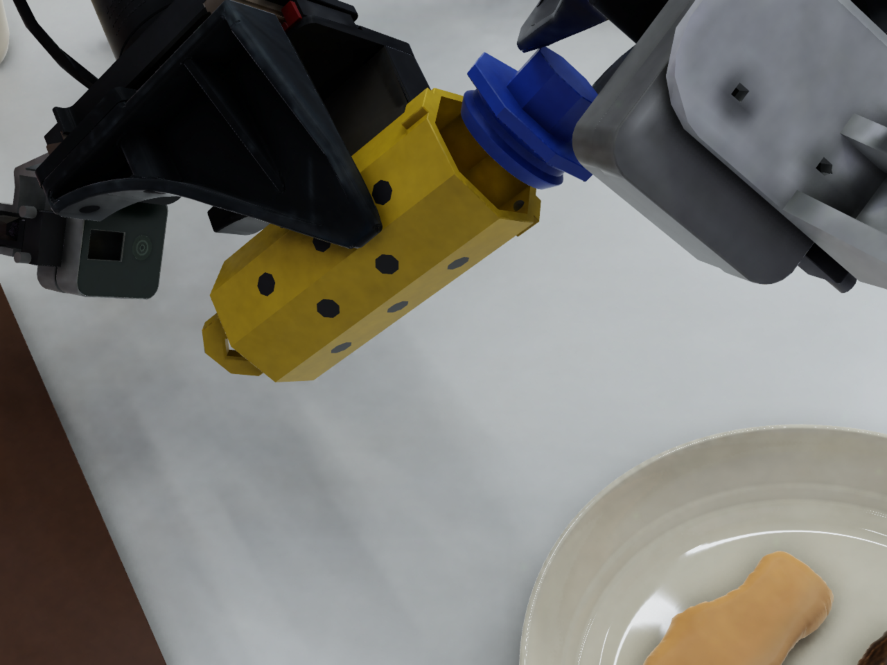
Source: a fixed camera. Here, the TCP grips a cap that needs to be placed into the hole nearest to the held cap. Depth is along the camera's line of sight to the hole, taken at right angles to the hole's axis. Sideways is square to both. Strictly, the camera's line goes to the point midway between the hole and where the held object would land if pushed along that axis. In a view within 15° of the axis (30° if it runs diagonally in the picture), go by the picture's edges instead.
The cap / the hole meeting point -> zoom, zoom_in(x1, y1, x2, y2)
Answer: zoom_in(340, 0, 620, 280)
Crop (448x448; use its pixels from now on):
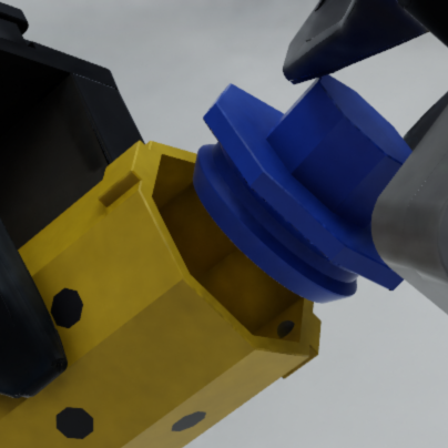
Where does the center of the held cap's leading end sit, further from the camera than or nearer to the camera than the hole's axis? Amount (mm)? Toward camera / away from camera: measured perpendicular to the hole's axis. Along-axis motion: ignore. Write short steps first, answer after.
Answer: Leading end at [262, 236], hole at [231, 248]
Gap along the axis ≈ 6.1 mm
Pushed straight in, it lands at [238, 255]
Its miss has a component of 1.5 px further from the camera
Scale that way ≈ 2.1 px/mm
Offset = 1.5 / 2.1 = 0.7 mm
Answer: further, 0.7 mm
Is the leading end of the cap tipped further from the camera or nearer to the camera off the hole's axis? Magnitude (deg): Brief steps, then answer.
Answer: If it were straight, the cap would be seen about 68° from end-on
It's seen about 75° from end-on
Its back end leans 75 - 68 = 7° further from the camera, so its leading end points nearer to the camera
Answer: nearer, 7 degrees
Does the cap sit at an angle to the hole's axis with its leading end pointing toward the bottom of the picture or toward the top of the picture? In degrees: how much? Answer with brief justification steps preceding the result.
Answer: Leading end at [262, 236]
20 mm back along its center line: [336, 157]
If it were straight, that would be at [345, 173]
The difference has a component of 17.9 px toward the top of the picture
At about 5.56 px/mm, that's 17.9 / 5.56 = 3.2 mm
Its back end leans asin(3.2 / 20) = 9° that way, so its leading end points toward the bottom of the picture
Answer: down, 9 degrees
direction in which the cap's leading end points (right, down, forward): [-0.65, 0.66, 0.39]
